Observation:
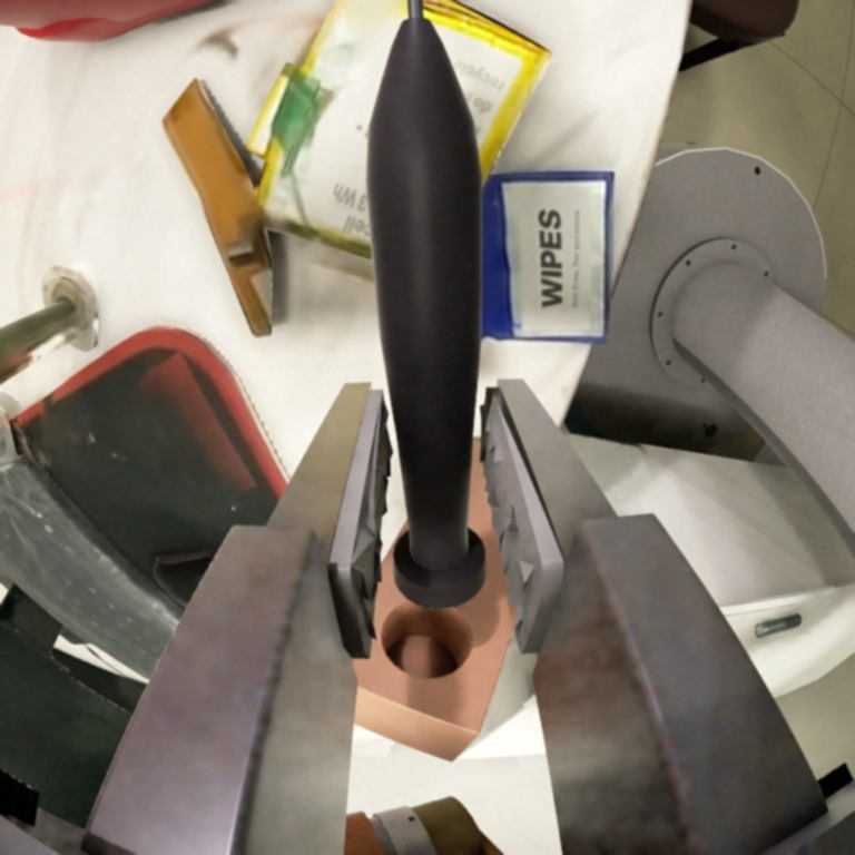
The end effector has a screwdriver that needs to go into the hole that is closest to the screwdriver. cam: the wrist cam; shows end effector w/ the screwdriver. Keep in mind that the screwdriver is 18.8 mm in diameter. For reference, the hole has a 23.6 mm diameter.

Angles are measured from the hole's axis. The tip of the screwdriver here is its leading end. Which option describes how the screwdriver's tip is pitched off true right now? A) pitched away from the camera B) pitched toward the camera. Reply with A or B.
B

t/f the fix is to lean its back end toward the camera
true

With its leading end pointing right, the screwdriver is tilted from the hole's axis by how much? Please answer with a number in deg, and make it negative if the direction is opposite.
+9

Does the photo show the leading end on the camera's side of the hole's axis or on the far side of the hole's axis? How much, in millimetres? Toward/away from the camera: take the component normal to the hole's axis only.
Far side, 0.2 mm
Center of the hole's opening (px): (427,636)
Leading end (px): (440,577)
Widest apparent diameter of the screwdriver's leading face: 86 px
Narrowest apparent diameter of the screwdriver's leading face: 67 px
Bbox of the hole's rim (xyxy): [380, 598, 472, 678]
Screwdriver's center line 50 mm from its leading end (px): (430,347)
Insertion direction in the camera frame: [-0.10, 0.80, 0.59]
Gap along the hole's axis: 27.8 mm
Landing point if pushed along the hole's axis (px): (426,635)
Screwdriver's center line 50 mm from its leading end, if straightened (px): (485,360)
